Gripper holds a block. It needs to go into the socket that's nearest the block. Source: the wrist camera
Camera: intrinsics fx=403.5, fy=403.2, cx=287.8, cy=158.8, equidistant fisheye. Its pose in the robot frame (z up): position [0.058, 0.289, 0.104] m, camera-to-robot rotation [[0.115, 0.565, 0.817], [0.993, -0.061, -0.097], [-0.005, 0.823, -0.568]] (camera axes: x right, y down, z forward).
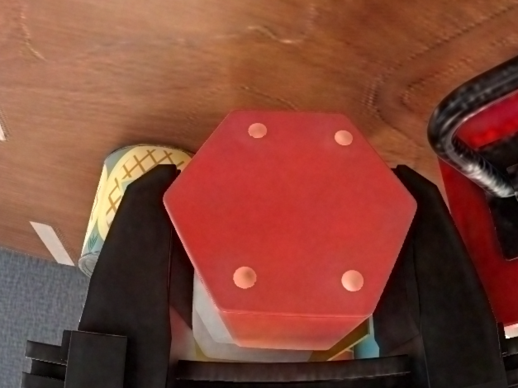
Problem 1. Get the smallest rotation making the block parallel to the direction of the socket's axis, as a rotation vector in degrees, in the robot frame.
[2, 13, 10]

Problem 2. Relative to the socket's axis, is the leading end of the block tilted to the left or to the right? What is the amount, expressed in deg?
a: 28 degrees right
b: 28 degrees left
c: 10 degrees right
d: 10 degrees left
d

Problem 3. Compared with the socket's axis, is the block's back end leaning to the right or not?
Yes

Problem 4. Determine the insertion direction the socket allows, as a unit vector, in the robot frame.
[0.97, 0.00, -0.24]

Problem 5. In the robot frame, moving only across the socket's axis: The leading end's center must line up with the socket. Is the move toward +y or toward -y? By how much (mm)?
9 mm -y

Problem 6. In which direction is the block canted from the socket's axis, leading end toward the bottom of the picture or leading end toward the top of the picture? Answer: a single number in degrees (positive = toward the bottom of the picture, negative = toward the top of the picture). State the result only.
13

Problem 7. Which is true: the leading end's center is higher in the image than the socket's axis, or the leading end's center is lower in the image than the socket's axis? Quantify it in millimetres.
0 mm
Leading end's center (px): (282, 275)
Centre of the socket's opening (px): (253, 276)
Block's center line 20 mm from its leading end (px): (286, 246)
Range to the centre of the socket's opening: 11.0 cm

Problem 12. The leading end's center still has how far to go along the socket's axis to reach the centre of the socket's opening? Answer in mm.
Can't tell exactly from nearly end-on: about 6 to 18 mm. A side view would help.
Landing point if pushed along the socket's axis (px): (286, 278)
